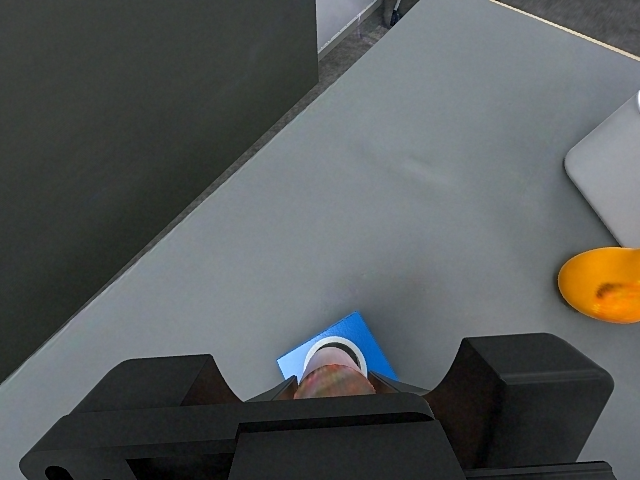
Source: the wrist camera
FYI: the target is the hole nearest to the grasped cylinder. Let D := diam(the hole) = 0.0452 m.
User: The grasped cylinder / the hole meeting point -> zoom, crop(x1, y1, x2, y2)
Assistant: crop(250, 320, 370, 440)
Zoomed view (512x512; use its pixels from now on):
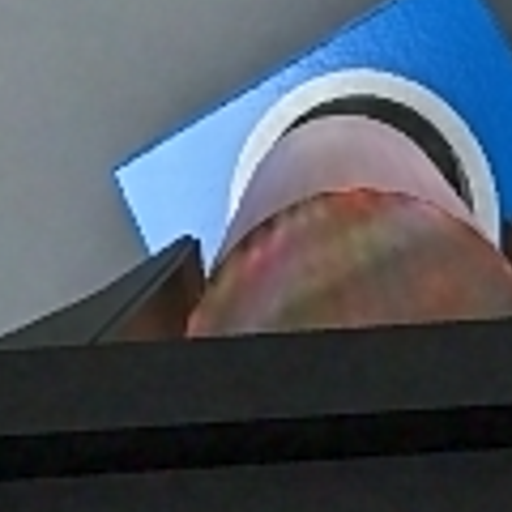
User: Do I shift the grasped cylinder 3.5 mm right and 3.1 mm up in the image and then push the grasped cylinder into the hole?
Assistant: Yes. It's already straight, so go ahead.
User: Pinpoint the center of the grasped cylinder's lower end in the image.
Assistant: (346, 234)
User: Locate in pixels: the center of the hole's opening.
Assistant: (363, 215)
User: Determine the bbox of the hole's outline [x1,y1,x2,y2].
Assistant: [252, 94, 475, 344]
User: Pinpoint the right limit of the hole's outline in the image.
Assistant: (474, 215)
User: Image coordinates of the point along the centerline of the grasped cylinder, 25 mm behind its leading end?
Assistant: (349, 263)
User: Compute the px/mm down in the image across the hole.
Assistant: 5.5
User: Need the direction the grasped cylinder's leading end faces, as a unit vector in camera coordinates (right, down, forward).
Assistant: [0.02, 0.33, 0.94]
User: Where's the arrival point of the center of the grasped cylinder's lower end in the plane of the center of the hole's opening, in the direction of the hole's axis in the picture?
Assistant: (346, 232)
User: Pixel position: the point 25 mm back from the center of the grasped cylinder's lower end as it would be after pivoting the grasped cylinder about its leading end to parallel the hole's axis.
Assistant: (348, 265)
